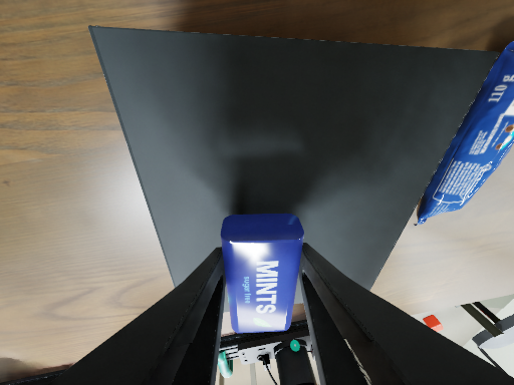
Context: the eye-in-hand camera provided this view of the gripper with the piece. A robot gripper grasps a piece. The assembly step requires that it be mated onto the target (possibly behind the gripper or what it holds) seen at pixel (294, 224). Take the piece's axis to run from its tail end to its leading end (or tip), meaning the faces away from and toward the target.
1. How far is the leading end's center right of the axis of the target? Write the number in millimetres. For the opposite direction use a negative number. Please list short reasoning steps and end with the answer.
Leading end at (260, 262), target at (294, 224)
Gap along the axis ≈ 16.4 mm
Pushed straight on, it lands at (256, 244)
Its miss has a component of 42.0 px left
Scale that way ≈ 1.4 px/mm
Offset = 42.0 / 1.4 = 30.0 mm
Answer: -30.0
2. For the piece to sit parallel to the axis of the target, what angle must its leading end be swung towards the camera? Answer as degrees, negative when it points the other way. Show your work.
Leading end at (260, 262)
20 mm back along its center line: (262, 292)
If it were straight, that would be at (265, 293)
The difference has a component of 1.4 px closer to the camera
At about 1.09 px/mm, that's 1.4 / 1.09 = 1.3 mm
Its tail end leans asin(1.3 / 20) = 4° that way, so its leading end points farther from the camera
Answer: +4
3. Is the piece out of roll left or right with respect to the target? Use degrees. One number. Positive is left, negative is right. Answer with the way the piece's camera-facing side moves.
+1
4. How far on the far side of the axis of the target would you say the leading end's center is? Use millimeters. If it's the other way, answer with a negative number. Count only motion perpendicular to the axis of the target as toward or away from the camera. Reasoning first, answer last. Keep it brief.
Leading end at (260, 262), target at (294, 224)
Gap along the axis ≈ 16.4 mm
Pushed straight on, it lands at (256, 244)
Its miss has a component of 7.5 px farther from the camera
Scale that way ≈ 1.03 px/mm
Offset = 7.5 / 1.03 = 7.3 mm
Answer: +7.3
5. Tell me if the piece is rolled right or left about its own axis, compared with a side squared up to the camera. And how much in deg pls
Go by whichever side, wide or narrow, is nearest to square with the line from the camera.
Right, 3°
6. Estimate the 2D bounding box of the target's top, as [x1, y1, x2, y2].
[84, 22, 504, 317]
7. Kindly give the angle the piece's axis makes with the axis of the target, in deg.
5°
